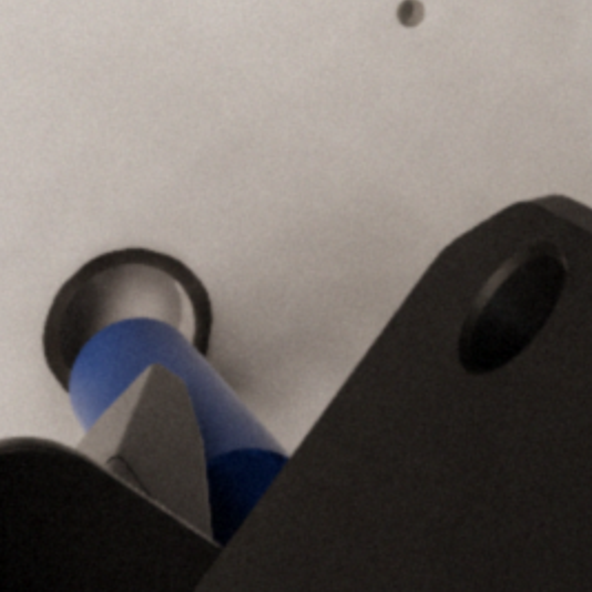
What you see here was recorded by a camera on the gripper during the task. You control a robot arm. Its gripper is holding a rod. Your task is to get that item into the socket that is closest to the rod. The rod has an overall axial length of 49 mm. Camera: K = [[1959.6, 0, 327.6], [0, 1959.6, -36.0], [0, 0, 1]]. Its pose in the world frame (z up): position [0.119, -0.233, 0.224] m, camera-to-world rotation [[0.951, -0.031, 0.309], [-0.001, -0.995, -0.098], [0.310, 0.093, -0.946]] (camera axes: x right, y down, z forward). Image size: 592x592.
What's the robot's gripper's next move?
Move the rod 1 mm right and 4 mm up in the image. Then push it straight in.
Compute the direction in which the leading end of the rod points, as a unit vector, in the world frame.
[0.00, 0.00, -1.00]
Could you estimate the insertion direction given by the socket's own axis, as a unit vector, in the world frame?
[0.00, 0.00, -1.00]
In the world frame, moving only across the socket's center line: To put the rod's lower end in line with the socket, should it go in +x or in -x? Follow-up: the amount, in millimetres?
+x, 1 mm
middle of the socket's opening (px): (128, 332)
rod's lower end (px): (134, 382)
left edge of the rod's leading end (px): (68, 388)
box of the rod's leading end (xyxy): [68, 316, 199, 447]
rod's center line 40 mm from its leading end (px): (220, 498)
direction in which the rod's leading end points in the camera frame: [-0.31, -0.09, 0.95]
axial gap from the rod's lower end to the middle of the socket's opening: 7 mm
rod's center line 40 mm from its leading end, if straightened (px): (220, 499)
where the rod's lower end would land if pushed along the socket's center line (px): (122, 366)
